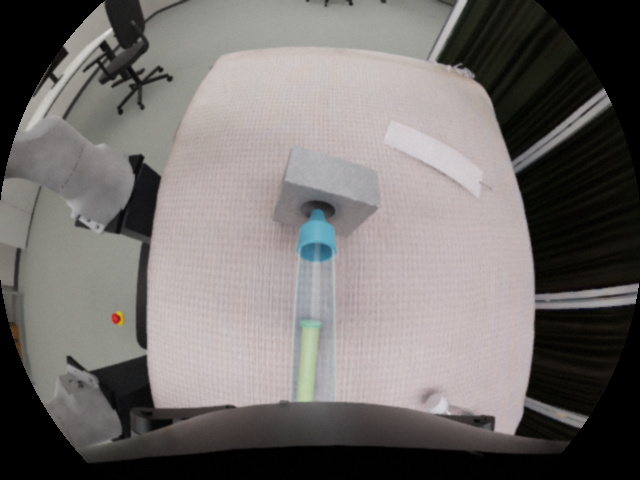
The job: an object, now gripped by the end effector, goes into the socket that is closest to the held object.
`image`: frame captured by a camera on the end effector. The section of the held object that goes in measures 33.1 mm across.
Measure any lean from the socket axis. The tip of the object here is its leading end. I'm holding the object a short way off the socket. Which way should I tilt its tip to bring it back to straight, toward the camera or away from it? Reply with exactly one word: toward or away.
toward
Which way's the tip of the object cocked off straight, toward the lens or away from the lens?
Away
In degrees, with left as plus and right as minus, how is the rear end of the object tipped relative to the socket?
-2°
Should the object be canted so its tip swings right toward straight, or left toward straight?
Right
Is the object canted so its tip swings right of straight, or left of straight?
Left
